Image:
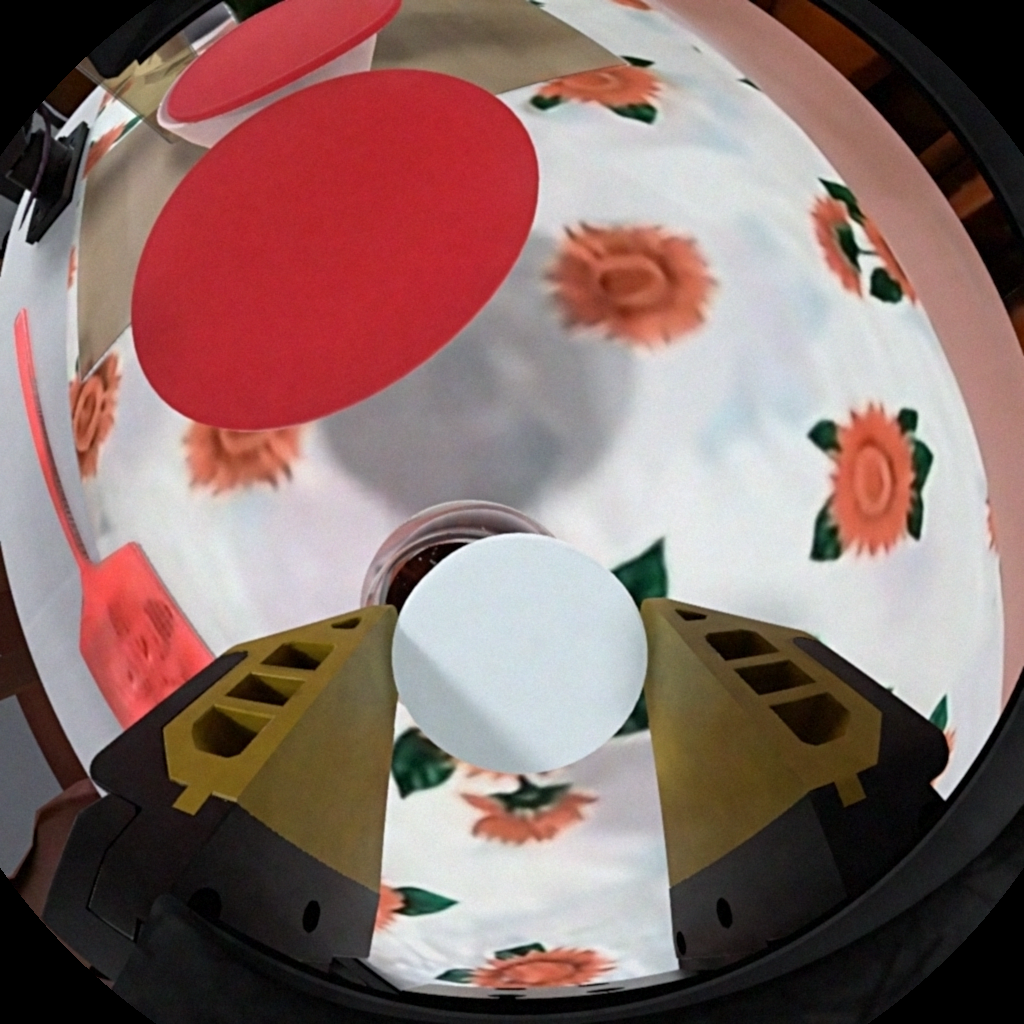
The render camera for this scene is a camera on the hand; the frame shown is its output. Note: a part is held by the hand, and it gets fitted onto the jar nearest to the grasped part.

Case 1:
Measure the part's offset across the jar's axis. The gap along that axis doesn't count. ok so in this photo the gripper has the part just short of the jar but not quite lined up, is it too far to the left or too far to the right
too far to the right
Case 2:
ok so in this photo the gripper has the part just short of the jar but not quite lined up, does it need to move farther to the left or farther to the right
farther to the left
